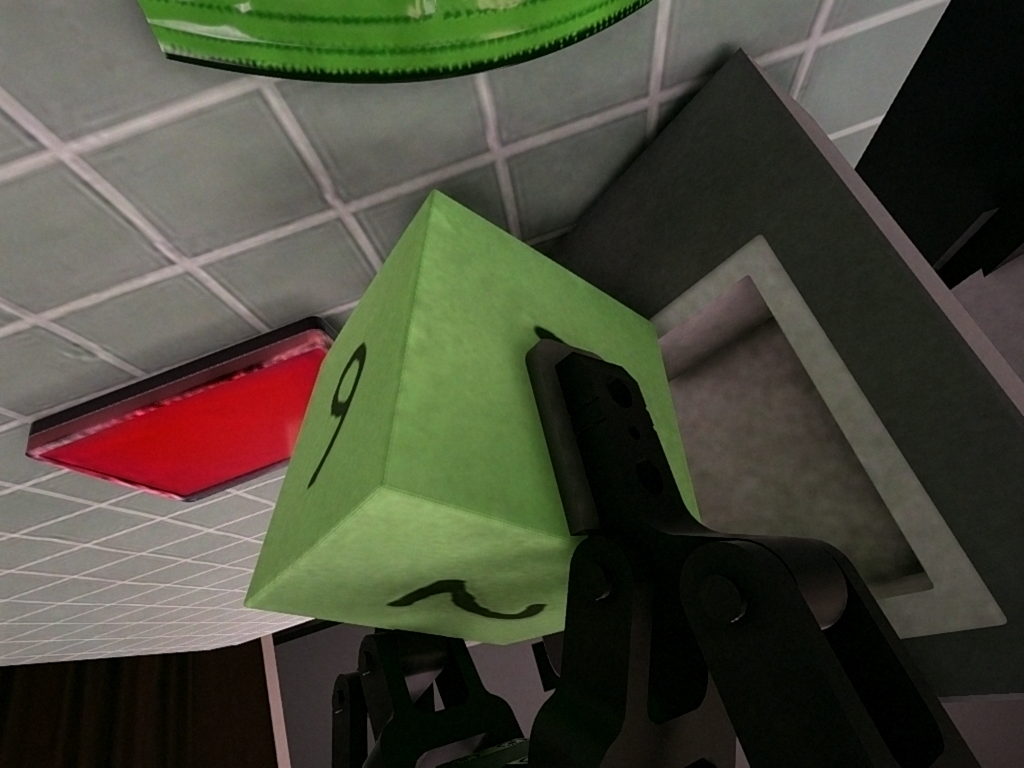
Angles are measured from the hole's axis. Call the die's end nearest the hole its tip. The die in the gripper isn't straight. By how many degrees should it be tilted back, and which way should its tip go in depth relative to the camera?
3.7°, tip away from the camera

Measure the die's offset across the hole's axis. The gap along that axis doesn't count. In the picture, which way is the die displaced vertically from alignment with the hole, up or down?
Down

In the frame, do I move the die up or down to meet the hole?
up

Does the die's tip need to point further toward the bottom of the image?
No

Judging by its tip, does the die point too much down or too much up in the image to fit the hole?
down

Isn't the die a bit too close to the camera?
No

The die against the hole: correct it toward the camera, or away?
toward the camera

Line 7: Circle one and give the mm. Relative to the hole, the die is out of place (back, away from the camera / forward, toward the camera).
Back, away from the camera, 25.3 mm
